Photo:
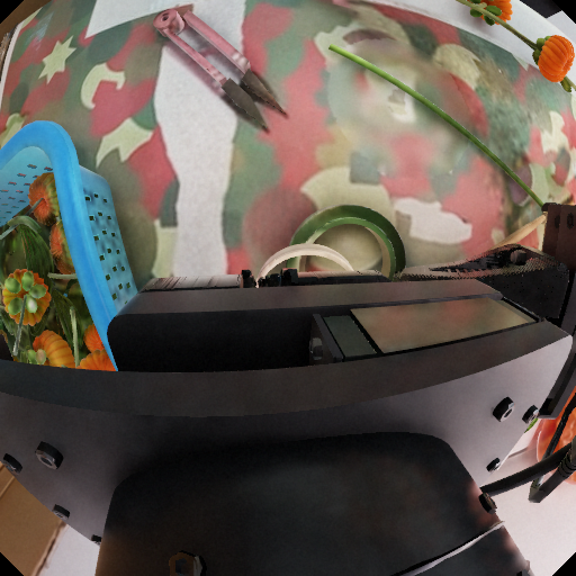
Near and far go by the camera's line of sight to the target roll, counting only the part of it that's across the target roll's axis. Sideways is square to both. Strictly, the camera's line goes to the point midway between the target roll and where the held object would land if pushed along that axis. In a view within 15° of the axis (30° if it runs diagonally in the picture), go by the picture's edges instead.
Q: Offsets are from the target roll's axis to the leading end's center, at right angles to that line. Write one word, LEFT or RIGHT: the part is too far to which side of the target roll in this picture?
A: LEFT
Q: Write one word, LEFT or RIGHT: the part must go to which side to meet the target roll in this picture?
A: RIGHT
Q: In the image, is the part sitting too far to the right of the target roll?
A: No
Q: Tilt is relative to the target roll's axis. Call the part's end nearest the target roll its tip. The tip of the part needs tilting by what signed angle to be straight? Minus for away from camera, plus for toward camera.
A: -3.5°
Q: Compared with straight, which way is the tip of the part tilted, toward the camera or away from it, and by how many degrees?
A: Toward the camera, 3.5°
